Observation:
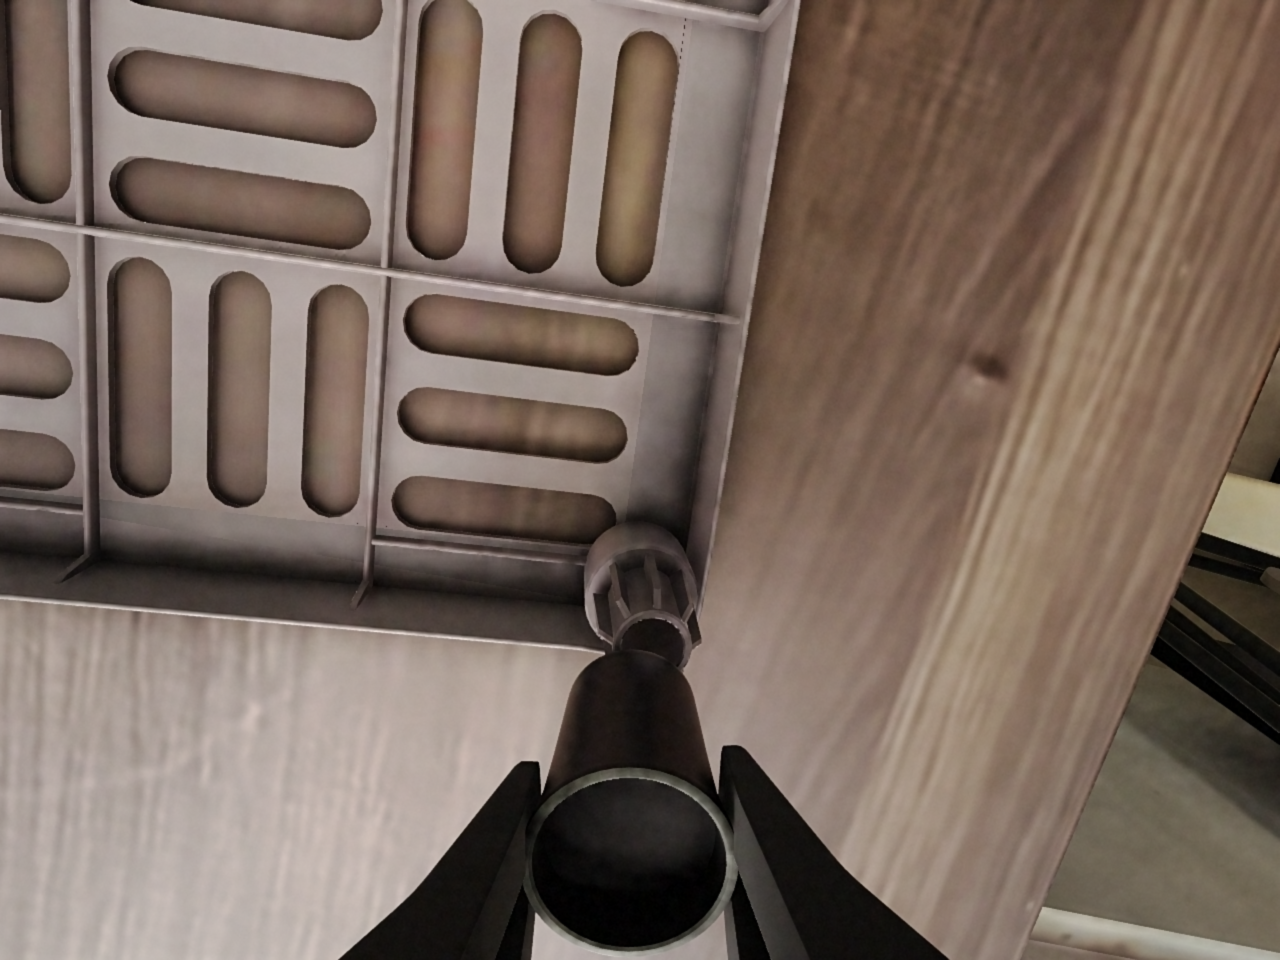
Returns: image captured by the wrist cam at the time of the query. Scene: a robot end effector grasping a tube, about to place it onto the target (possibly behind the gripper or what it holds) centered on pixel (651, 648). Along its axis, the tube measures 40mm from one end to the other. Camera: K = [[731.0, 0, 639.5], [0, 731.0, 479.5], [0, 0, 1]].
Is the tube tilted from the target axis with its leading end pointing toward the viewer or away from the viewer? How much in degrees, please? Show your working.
If it were straight, the tube would be seen about 30° from end-on
It's seen about 29° from end-on
Its back end leans 30 - 29 = 1° toward the viewer, so its leading end points away from the viewer
So: 1° away
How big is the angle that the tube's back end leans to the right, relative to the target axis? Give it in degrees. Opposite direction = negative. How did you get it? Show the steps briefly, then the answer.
Leading end at (631, 704)
30 mm back along its center line: (629, 814)
If it were straight, that would be at (646, 815)
The difference has a component of 16.5 px to the left
At about 7.2 px/mm, that's 16.5 / 7.2 = 2.3 mm
Its back end leans asin(2.3 / 30) = 4° that way, so its leading end points to the right
So: -4
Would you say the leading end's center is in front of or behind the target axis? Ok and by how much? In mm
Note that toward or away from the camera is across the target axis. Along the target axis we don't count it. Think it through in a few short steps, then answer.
Leading end at (631, 704), target at (651, 648)
Gap along the axis ≈ 1.4 mm
Pushed straight on, it lands at (630, 700)
Its miss has a component of 47.4 px away from the viewer
Scale that way ≈ 5.08 px/mm
Offset = 47.4 / 5.08 = 9.3 mm
So: 9.3 mm behind
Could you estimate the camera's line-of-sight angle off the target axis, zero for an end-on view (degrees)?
26
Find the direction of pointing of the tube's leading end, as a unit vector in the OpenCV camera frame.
[0.00, -0.21, 0.98]
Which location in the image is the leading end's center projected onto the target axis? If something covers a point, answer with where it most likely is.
(652, 651)
